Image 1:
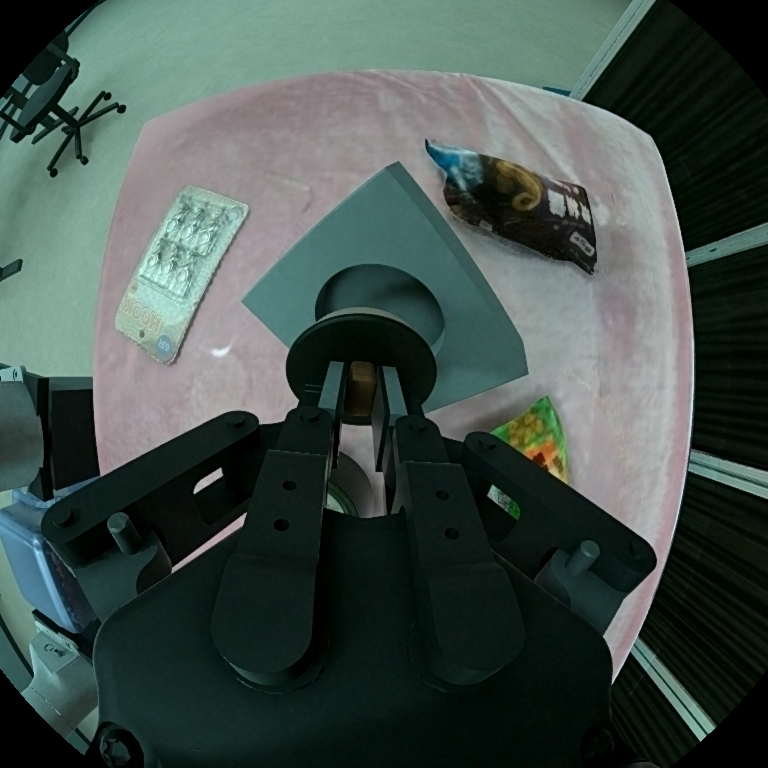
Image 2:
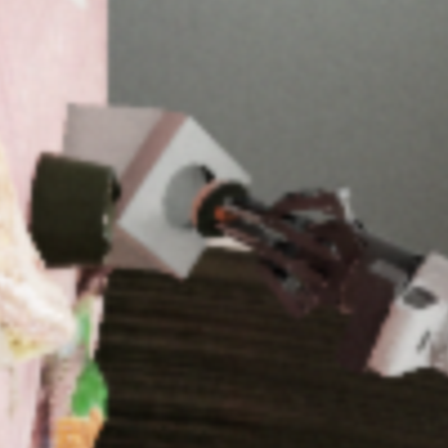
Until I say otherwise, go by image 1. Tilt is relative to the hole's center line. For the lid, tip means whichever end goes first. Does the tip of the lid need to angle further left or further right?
Further right
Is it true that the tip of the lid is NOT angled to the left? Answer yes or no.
no
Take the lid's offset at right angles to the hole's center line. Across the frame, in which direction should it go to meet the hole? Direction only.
right
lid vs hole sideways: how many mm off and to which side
1 mm, left
